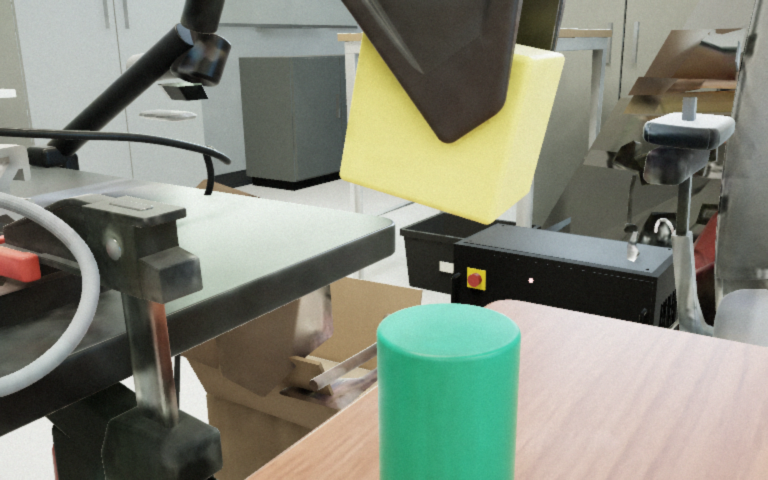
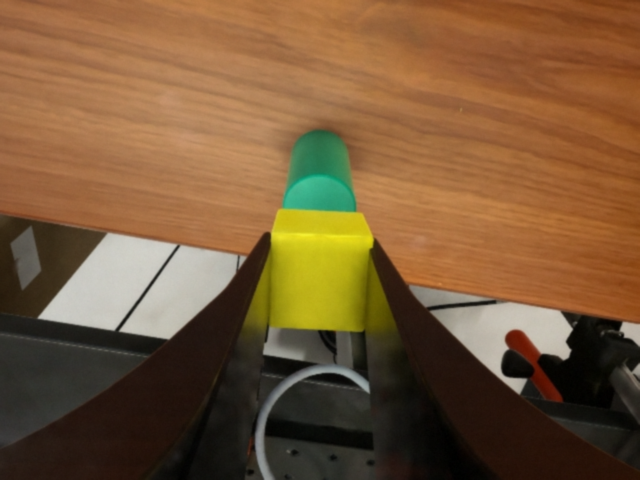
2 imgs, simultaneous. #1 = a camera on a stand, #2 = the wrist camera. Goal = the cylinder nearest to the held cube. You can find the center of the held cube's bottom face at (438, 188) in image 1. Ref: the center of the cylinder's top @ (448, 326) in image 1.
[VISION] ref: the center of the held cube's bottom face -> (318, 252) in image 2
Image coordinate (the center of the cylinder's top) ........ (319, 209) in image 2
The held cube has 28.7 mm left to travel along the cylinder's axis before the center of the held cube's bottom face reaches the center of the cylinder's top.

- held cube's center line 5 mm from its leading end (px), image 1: (443, 163)
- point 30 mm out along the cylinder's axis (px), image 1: (449, 182)
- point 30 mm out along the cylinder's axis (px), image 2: (318, 248)
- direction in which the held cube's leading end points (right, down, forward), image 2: [0.00, -0.30, 0.95]
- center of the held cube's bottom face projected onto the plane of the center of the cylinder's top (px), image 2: (318, 214)
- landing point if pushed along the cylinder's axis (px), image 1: (437, 324)
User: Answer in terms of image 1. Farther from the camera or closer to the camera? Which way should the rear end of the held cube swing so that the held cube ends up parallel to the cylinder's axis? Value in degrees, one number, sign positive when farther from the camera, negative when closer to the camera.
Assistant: 4
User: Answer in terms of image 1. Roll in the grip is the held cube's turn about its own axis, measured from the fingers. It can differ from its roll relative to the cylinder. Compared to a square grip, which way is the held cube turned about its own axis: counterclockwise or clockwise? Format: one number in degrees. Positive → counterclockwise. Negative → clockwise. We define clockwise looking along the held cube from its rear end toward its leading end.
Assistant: -1
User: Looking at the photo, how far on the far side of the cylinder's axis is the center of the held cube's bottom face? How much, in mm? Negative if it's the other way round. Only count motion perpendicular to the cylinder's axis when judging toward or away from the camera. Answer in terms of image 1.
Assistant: 1.0
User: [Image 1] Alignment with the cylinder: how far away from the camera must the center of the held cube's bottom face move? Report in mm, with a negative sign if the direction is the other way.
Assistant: -1.0
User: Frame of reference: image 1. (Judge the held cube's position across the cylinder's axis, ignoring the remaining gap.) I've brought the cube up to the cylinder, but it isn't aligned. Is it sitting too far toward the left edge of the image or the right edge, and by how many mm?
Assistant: The left edge, 2.2 mm
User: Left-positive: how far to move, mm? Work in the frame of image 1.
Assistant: -2.2 mm
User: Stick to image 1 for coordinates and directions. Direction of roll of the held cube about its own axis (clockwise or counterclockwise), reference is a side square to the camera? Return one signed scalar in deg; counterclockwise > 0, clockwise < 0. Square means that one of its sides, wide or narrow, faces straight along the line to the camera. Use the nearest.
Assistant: -18
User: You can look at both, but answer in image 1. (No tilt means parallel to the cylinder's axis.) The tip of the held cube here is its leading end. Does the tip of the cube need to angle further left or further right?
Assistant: Further right
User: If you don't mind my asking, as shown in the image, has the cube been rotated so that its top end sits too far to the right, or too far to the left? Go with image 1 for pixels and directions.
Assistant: Its top end sits 11° too far to the right.
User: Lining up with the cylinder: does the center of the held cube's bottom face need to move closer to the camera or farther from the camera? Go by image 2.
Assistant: closer
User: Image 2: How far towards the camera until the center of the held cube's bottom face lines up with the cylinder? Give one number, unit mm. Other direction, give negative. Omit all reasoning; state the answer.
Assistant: 2.4
